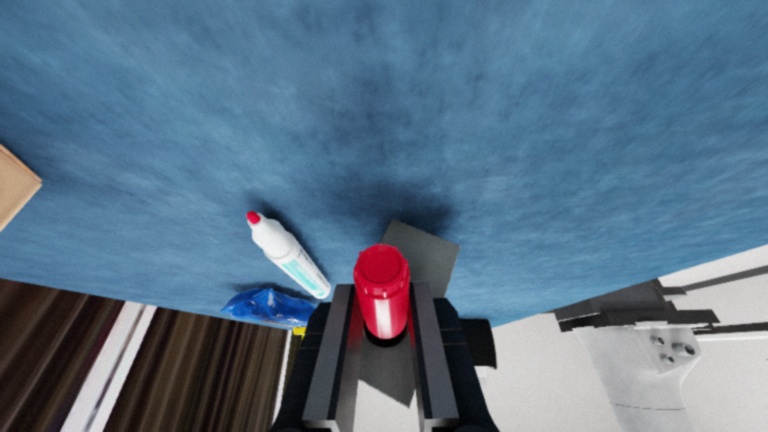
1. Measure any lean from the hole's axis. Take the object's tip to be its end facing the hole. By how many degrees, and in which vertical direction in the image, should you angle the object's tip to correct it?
10° up

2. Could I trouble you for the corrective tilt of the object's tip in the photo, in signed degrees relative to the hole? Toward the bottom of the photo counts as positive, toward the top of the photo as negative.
-10°

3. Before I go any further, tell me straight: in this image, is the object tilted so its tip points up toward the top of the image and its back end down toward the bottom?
No

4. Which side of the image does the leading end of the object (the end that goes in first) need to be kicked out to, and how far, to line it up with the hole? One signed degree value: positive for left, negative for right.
3°

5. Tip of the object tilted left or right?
Right
